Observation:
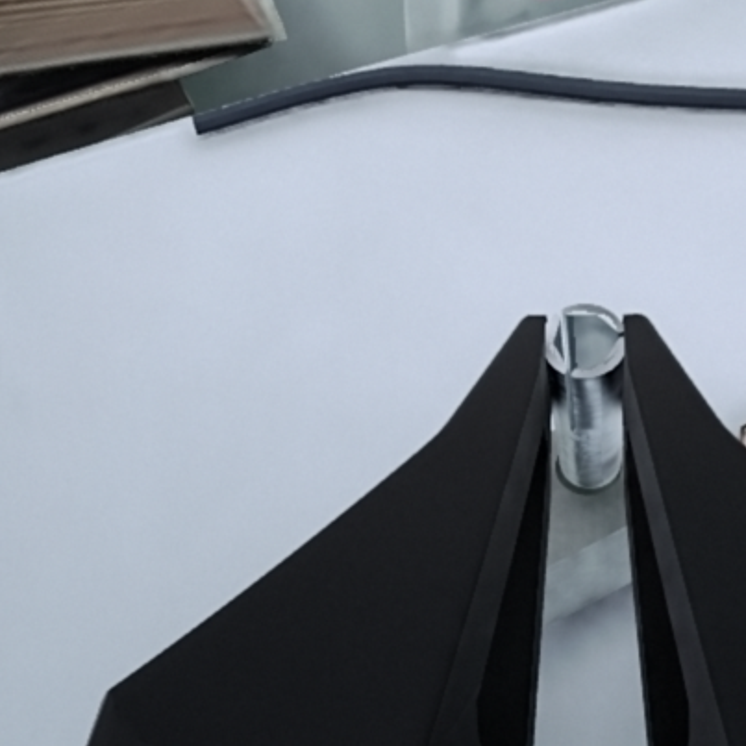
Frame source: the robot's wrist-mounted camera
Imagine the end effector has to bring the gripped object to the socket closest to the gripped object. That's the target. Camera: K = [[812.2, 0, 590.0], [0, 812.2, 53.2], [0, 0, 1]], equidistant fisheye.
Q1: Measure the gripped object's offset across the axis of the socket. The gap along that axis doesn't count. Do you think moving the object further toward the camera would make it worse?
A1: Yes

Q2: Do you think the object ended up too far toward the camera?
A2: Yes

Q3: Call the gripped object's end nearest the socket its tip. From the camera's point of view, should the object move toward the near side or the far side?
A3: Toward the far side.

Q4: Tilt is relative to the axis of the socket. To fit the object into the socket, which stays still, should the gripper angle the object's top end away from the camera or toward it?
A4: Angle the top end 9 degrees away from the camera.
